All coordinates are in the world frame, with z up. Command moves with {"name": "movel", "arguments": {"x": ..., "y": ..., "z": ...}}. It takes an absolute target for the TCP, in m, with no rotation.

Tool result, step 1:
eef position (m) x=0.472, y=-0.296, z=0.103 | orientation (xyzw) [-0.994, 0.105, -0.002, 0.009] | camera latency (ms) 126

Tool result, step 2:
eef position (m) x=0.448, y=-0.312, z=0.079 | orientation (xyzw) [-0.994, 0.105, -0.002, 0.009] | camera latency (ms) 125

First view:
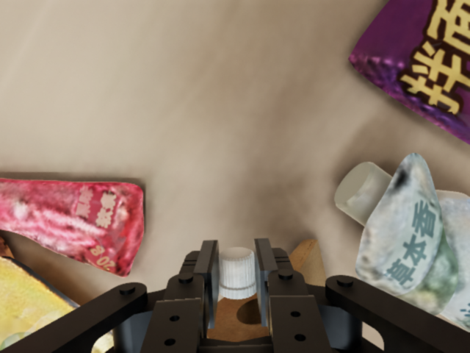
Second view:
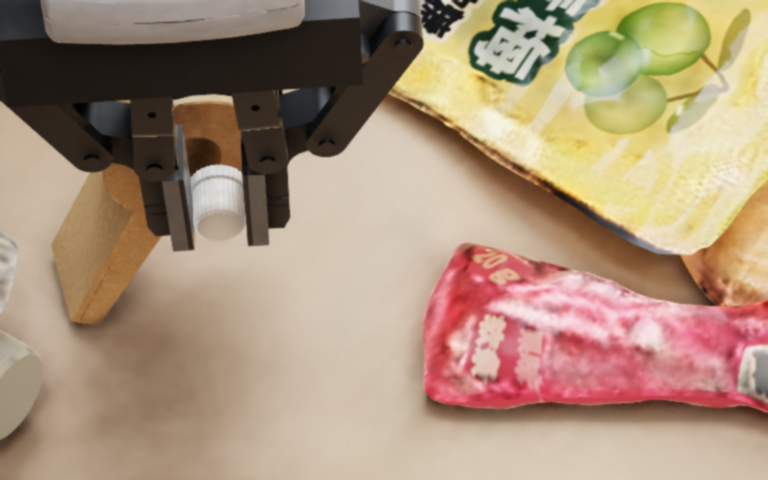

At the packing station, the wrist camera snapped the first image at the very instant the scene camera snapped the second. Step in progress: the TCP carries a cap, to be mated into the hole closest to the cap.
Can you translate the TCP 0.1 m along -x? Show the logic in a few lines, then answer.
Now at x=0.448, y=-0.312, z=0.079
Move by x=-0.100, y=0.000, z=0.000
x: 0.448 - 0.100 = 0.348
y: -0.312 + 0.000 = -0.312
z: 0.079 + 0.000 = 0.079
=> {"name": "movel", "arguments": {"x": 0.348, "y": -0.312, "z": 0.079}}
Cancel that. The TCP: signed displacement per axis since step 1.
x=-0.024, y=-0.016, z=-0.024
